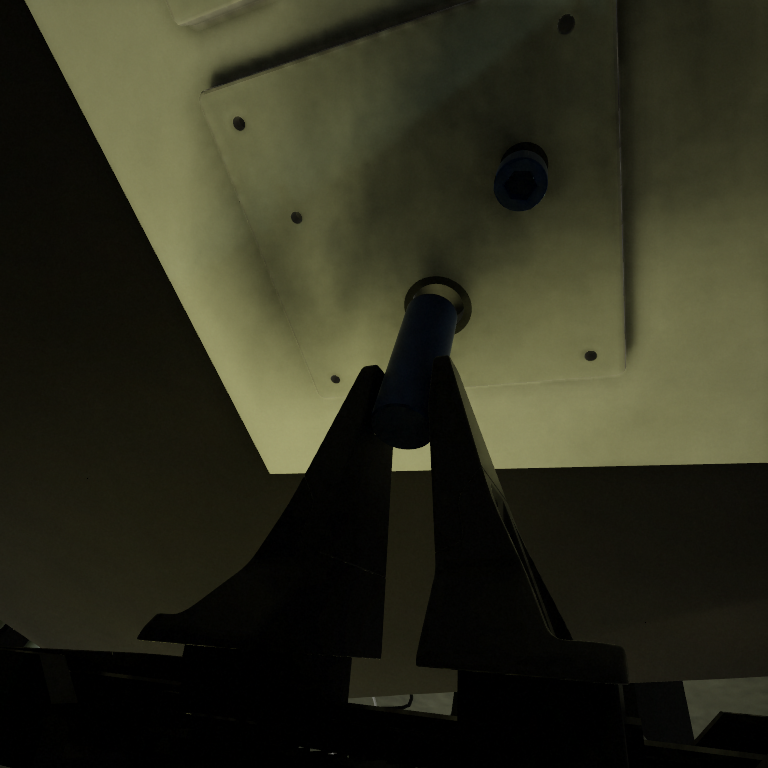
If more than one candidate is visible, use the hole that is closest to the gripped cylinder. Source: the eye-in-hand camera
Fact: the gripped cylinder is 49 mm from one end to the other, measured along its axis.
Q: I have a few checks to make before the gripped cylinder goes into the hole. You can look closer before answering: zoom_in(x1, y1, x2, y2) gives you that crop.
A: zoom_in(340, 210, 570, 440)
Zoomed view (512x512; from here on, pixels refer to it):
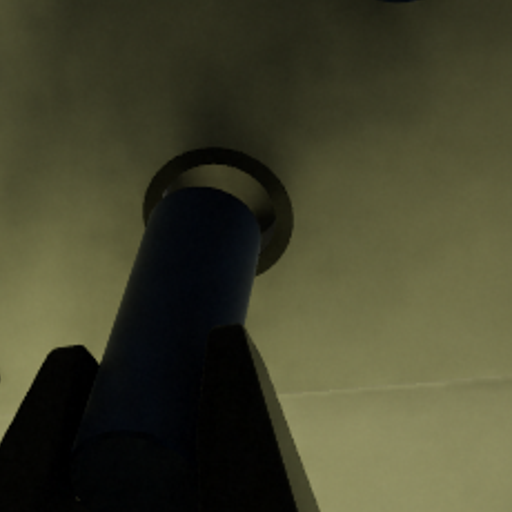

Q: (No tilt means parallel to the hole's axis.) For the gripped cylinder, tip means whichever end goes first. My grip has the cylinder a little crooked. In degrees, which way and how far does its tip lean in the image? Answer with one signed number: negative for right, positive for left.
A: 3°

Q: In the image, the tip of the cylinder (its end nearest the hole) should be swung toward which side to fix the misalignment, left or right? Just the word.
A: right

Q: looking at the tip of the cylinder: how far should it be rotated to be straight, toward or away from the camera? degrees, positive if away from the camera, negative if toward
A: +5°

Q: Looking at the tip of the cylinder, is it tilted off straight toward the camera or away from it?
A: Toward

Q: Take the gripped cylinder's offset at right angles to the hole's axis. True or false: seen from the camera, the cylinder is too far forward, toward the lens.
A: True

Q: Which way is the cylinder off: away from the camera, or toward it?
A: toward
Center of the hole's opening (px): (217, 218)
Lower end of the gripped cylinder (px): (204, 233)
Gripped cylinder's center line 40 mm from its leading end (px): (151, 429)
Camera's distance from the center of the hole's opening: 17.3 cm
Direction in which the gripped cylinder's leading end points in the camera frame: [0.22, -0.66, 0.72]
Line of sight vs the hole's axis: 29°
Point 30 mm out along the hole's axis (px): (178, 327)
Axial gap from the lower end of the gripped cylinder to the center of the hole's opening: 8 mm
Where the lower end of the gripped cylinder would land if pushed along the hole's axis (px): (213, 206)
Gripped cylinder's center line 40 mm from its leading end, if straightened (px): (143, 400)
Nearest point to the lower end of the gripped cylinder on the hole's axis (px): (207, 245)
